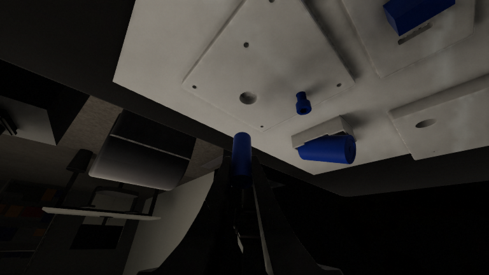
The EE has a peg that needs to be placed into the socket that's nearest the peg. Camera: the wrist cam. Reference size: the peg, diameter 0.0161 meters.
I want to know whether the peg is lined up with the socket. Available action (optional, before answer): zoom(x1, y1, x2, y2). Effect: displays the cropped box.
zoom(180, 70, 320, 210)
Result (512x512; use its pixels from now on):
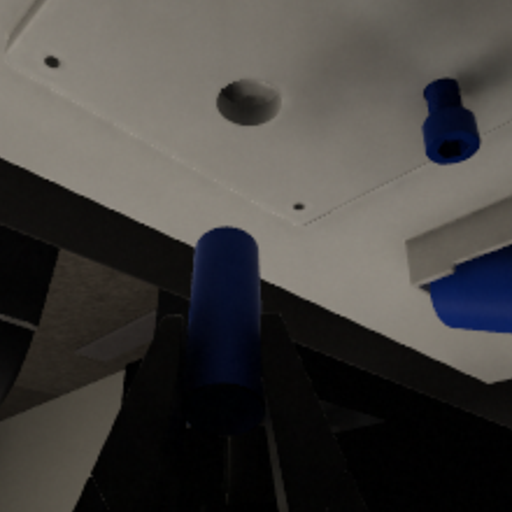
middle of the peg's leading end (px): (226, 251)
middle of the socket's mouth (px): (249, 104)
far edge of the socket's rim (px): (248, 126)
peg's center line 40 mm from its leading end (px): (224, 375)
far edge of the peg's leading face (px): (226, 275)
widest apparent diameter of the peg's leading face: 64 px
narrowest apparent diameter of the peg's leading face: 50 px
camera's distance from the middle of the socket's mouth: 16.7 cm
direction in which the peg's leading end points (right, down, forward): [0.00, -0.62, 0.79]
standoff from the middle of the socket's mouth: 38 mm
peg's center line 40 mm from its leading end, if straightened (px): (219, 409)
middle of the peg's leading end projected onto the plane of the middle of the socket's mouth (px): (232, 134)
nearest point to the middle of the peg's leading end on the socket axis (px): (246, 225)
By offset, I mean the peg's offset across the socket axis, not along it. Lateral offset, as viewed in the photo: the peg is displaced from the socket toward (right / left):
Left
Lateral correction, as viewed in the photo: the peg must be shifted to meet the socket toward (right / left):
Right
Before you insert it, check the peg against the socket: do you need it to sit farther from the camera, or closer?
Closer
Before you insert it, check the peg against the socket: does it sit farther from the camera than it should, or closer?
Farther
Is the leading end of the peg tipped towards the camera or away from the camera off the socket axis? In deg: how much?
away, 22°
